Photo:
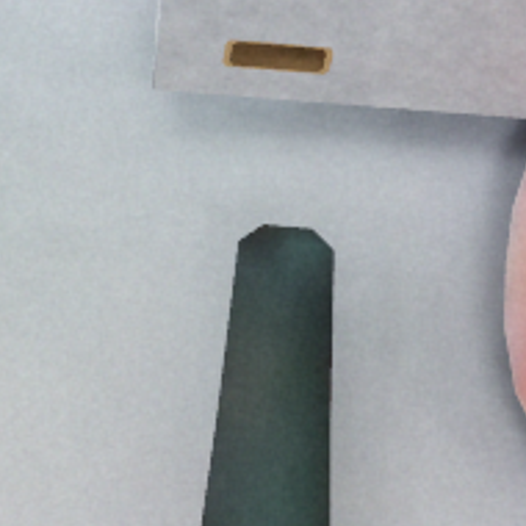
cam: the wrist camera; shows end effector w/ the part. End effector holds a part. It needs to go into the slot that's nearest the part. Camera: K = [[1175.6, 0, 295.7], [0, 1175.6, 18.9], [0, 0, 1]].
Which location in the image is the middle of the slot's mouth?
[278, 57]
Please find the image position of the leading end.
[286, 233]
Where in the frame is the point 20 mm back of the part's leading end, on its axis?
[276, 379]
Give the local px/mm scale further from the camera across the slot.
5.9
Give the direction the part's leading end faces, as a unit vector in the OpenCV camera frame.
[0.04, -0.51, 0.86]
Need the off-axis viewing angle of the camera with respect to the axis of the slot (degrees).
44
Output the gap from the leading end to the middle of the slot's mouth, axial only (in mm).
27.4
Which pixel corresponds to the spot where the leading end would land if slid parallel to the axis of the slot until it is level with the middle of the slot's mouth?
[277, 55]
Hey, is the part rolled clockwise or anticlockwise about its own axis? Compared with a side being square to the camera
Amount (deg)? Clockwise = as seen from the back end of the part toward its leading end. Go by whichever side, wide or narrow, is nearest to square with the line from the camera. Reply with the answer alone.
2 deg clockwise
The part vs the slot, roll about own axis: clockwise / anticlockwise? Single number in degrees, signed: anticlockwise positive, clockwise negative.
4
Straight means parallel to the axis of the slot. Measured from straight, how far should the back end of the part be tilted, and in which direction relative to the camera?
11°, away from the camera
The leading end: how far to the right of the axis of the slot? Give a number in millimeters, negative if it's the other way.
0.0
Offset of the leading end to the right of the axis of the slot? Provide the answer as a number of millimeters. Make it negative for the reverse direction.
0.0
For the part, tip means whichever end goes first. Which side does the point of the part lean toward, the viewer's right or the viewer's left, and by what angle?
The viewer's right, 5°
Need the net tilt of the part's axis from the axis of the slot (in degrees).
12
